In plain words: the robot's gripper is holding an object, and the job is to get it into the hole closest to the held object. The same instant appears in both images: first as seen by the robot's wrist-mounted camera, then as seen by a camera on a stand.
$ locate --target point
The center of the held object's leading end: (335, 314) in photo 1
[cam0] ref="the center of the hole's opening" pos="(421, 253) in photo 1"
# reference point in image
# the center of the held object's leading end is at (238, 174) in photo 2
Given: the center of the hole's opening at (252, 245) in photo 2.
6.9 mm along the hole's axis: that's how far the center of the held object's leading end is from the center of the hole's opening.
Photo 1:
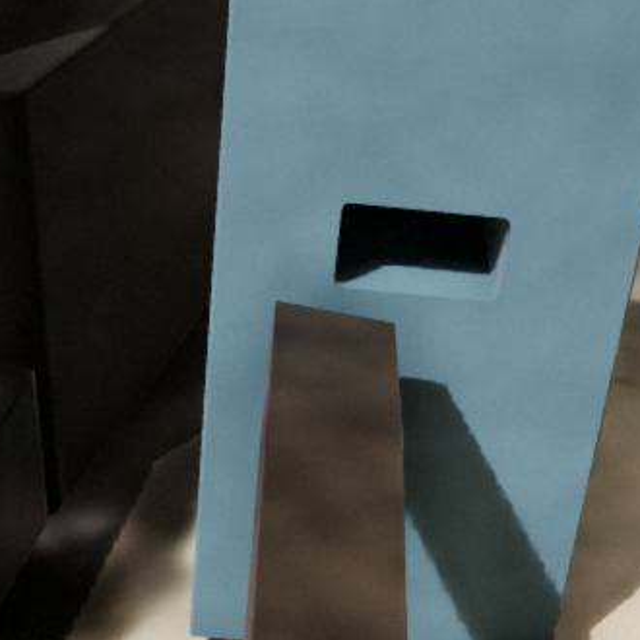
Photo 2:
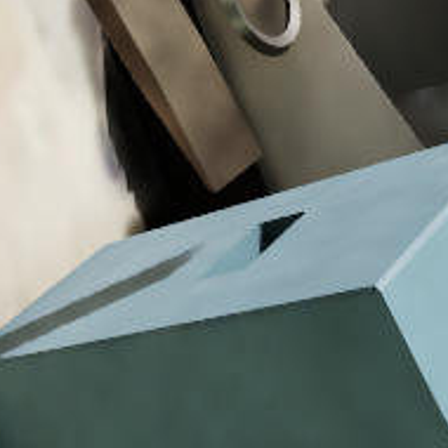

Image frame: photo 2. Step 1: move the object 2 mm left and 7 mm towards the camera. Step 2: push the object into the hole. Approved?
Not yet. Swing the object's tail end 3° right and 3° towards the camera, pivoting on its leading end. Turn it 6° counterclockwise, as seen from its tail end. Then make that move, and guide it straight in.

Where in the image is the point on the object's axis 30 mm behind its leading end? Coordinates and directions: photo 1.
(327, 554)

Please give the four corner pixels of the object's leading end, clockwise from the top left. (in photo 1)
(276, 299), (395, 321), (392, 330), (274, 308)

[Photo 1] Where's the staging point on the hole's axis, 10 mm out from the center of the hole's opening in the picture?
(426, 305)

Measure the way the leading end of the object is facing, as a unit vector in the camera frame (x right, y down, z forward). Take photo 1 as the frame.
[0.00, -0.57, 0.82]

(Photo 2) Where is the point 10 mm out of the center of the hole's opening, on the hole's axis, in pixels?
(214, 172)

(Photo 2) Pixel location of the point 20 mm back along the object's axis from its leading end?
(154, 34)

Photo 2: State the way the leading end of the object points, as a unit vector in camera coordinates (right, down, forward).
[0.53, 0.84, 0.14]

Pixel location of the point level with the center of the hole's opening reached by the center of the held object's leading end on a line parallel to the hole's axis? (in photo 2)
(263, 222)

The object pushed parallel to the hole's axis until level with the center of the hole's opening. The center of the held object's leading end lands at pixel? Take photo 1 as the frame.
(335, 278)

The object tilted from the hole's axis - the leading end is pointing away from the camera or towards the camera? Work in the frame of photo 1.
towards

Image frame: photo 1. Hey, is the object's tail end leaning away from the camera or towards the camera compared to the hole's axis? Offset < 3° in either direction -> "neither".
away
